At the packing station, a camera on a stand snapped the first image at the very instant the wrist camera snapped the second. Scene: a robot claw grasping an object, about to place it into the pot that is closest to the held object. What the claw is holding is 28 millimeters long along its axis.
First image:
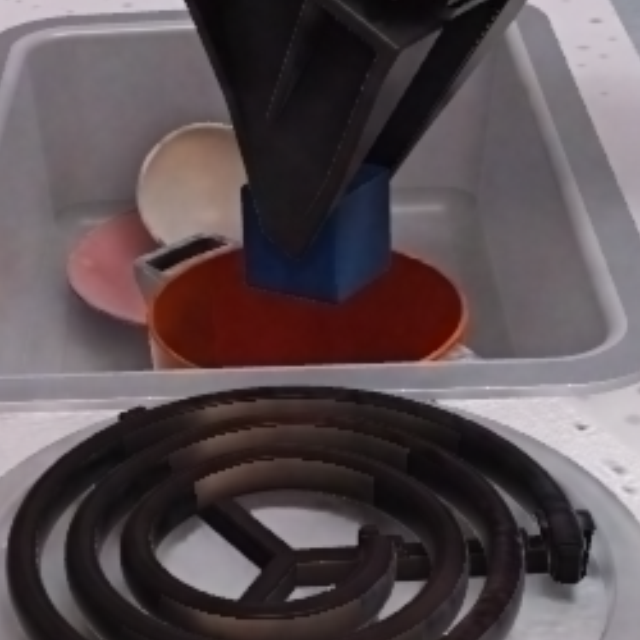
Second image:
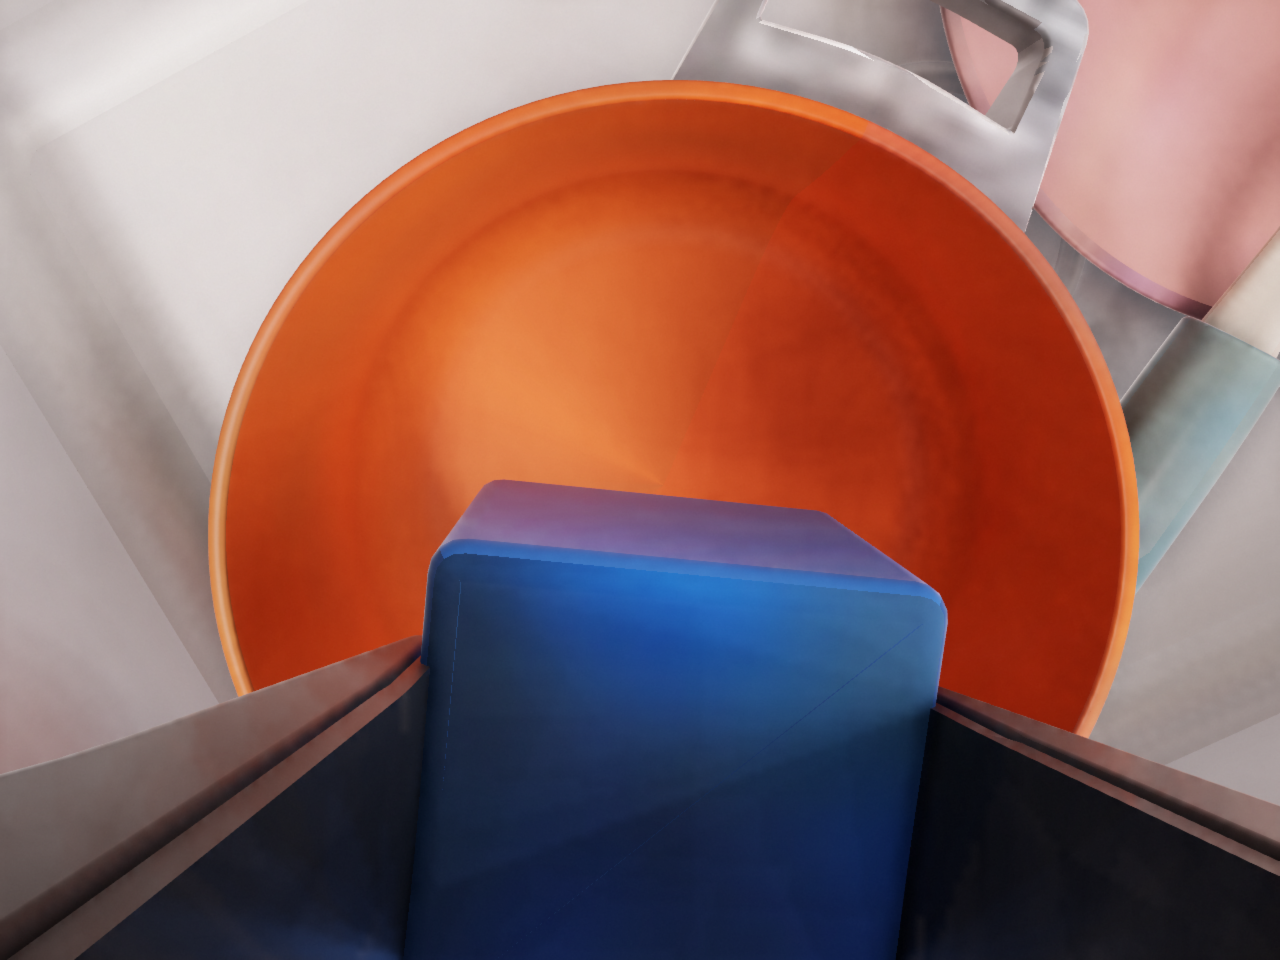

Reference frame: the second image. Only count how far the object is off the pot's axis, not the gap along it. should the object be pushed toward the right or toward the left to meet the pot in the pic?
toward the right

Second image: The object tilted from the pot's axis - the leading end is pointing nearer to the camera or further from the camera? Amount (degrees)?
further, 2 deg

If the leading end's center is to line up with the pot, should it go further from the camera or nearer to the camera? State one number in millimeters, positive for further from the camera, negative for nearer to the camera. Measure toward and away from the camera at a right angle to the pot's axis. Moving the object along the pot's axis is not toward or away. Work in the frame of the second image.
-5

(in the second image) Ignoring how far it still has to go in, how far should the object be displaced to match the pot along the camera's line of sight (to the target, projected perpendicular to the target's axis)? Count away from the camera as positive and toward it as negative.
-5 mm

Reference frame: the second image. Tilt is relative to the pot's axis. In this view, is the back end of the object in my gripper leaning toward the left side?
No

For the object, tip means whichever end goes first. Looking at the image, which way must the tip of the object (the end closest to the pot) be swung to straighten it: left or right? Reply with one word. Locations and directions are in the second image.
right
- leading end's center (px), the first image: x=318, y=278
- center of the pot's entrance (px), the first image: x=305, y=307
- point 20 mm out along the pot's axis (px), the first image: x=304, y=239
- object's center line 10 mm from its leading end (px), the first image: x=317, y=242
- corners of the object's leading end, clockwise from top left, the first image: x=242, y=288, x=300, y=250, x=393, y=268, x=338, y=308
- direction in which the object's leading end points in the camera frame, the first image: [0.09, 0.90, 0.43]
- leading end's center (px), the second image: x=641, y=665
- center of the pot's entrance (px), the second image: x=673, y=568
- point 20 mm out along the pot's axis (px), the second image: x=681, y=638
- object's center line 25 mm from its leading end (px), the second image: x=664, y=796
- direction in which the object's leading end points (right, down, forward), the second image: [-0.05, -0.13, 0.99]
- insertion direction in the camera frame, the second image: [0.00, -0.17, 0.99]
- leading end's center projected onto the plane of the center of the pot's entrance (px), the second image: x=641, y=623
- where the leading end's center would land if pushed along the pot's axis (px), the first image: x=318, y=315

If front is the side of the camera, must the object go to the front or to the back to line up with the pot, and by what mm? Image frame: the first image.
To the back, 5 mm.
